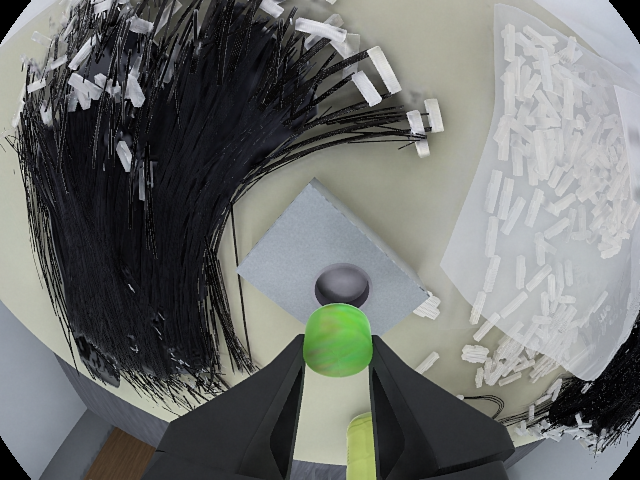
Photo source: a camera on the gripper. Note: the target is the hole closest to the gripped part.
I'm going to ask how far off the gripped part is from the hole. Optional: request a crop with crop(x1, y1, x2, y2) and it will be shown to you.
crop(250, 250, 410, 410)
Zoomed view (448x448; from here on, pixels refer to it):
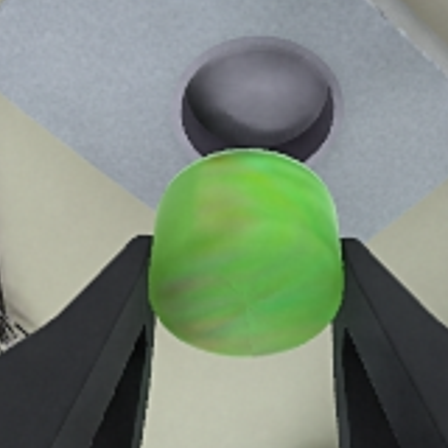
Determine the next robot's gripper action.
Move the gripped part 2 mm to the right and 2 mm nearer to the camera. Then push it straight in.
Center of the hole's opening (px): [257, 114]
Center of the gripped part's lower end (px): [246, 219]
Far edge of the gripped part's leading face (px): [246, 281]
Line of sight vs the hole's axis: 31 degrees
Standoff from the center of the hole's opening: 31 mm
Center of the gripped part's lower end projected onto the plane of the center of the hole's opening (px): [246, 122]
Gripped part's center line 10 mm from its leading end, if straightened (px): [245, 258]
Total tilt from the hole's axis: 1 degree
